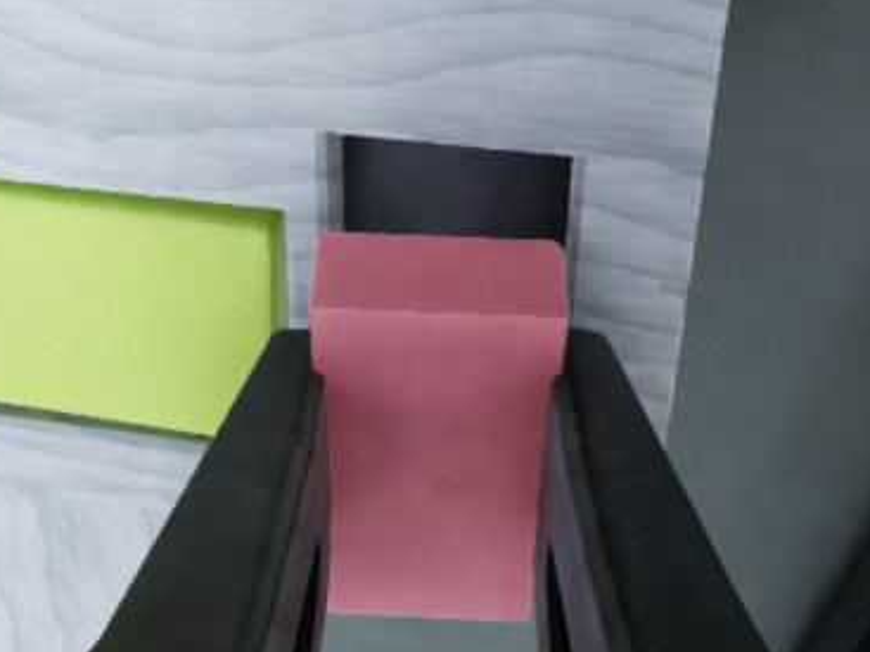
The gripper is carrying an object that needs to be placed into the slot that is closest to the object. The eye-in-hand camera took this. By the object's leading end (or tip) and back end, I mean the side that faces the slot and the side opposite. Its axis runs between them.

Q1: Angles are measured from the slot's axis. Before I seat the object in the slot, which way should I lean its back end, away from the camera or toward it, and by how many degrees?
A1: Toward the camera, by 6 degrees.

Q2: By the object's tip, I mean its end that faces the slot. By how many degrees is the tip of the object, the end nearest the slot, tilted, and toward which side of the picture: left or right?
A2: 7° to the left

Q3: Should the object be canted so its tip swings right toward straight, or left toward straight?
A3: Right

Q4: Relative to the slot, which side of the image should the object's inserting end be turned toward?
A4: Right
